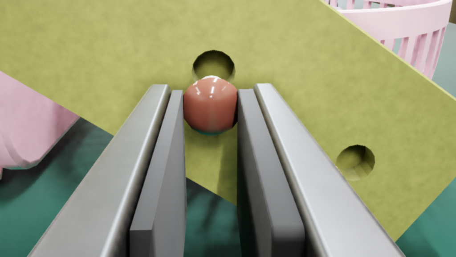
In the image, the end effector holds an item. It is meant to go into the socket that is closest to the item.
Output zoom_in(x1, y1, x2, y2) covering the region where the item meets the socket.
zoom_in(170, 30, 280, 140)
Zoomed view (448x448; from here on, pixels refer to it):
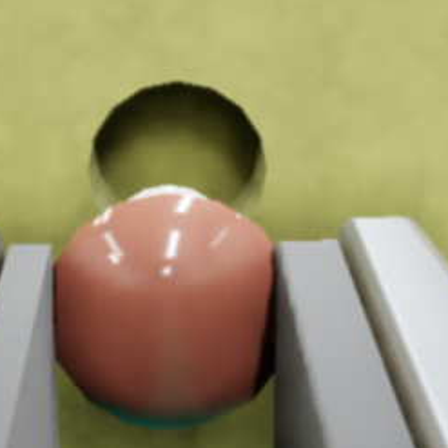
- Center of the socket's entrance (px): (177, 170)
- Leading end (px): (169, 244)
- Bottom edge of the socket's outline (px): (178, 256)
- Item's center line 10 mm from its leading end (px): (170, 320)
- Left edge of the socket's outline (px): (87, 171)
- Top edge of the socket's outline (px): (176, 81)
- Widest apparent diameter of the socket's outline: 179 px
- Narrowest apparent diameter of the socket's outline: 171 px
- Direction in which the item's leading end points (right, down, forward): [-0.04, -0.45, 0.89]
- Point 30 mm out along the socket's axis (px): (180, 343)

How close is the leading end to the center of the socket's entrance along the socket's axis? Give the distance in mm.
Unclear from nearly end-on: probably 3 to 14 mm. A side view would settle it.
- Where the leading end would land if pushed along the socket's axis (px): (169, 217)
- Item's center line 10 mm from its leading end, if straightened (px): (169, 300)

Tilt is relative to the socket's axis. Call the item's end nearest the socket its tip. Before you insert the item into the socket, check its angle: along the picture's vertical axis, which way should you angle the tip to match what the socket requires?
Down

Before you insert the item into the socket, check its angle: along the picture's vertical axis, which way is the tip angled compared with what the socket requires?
Up

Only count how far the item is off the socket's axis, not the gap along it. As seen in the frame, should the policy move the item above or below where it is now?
Above

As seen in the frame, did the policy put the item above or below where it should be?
Below

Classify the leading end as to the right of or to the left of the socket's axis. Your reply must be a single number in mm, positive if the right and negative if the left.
-0.5

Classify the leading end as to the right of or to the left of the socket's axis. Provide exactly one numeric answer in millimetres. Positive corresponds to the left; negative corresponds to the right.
0.5
